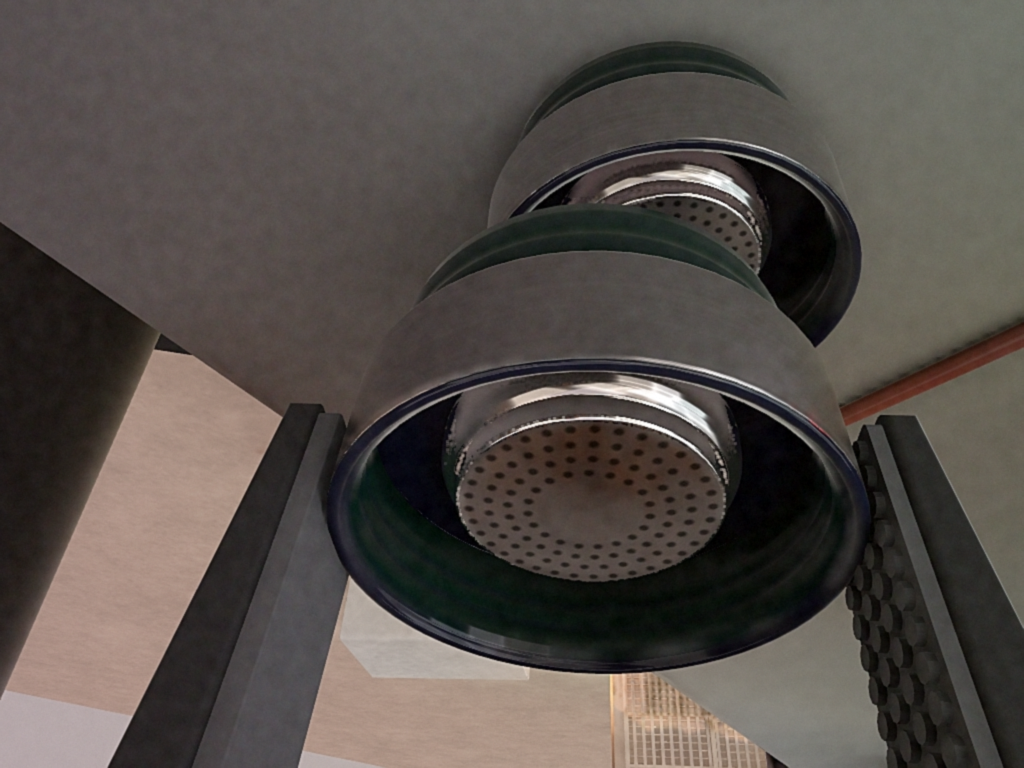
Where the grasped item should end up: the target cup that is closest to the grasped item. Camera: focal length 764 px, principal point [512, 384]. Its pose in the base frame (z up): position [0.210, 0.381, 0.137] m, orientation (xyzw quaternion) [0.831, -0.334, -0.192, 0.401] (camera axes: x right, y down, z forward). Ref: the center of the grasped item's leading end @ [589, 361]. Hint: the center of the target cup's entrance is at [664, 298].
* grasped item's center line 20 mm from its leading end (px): [588, 454]
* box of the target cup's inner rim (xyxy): [493, 152, 850, 400]
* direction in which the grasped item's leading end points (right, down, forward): [0.07, -0.70, 0.71]
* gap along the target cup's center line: 21 mm
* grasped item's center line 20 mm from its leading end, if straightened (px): [590, 466]
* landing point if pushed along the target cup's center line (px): [588, 272]
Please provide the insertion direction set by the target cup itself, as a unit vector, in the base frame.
[0.00, 0.00, -1.00]
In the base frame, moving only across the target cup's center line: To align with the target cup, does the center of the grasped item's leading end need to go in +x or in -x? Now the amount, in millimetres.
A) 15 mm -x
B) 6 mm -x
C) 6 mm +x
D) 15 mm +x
C
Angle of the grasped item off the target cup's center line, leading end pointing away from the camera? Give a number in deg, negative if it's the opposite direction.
8
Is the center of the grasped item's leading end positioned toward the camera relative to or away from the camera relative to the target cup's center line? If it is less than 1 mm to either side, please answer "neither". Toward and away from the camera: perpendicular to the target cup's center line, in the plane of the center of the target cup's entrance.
toward
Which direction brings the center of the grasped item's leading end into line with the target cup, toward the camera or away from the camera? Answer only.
away
